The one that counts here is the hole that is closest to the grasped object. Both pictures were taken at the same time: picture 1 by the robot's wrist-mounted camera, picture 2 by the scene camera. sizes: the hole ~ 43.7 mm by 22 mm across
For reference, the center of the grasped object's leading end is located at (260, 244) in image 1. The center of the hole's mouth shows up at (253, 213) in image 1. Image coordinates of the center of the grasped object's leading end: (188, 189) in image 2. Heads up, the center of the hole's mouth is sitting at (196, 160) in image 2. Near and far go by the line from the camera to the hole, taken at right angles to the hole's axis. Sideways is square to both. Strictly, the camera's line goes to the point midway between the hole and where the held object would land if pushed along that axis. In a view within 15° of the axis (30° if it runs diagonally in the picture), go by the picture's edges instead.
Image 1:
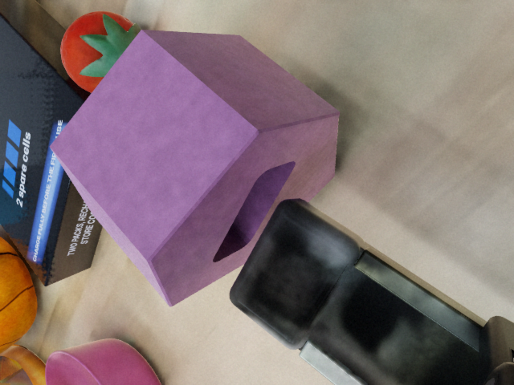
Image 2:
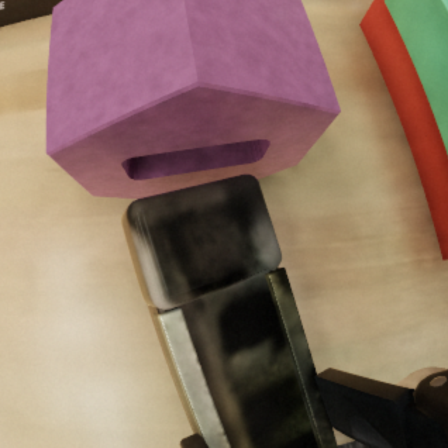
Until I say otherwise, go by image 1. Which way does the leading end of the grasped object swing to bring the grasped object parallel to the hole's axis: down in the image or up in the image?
up
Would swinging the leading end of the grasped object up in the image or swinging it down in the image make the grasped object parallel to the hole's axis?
up
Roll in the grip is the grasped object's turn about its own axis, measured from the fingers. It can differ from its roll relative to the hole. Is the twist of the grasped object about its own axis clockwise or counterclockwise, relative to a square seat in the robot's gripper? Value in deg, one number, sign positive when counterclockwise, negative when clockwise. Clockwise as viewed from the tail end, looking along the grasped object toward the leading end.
-6.6
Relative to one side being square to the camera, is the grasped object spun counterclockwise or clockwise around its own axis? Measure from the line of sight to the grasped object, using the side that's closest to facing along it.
counterclockwise
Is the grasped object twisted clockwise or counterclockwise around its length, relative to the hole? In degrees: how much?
clockwise, 19.6°
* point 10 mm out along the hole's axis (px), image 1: (273, 233)
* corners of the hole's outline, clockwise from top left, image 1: (259, 172), (299, 158), (248, 244), (209, 266)
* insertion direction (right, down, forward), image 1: [-0.68, -0.64, 0.35]
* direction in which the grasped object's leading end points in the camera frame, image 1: [-0.78, -0.52, 0.35]
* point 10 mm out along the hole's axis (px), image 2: (202, 192)
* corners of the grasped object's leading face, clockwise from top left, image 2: (129, 196), (256, 169), (232, 184), (120, 209)
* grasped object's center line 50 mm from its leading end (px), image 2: (240, 355)
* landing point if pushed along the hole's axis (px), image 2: (183, 158)
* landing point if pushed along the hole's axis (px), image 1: (241, 225)
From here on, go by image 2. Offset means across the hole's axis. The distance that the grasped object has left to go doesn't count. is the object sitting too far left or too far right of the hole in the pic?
too far left
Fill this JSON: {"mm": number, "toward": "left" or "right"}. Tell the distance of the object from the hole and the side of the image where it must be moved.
{"mm": 3.9, "toward": "right"}
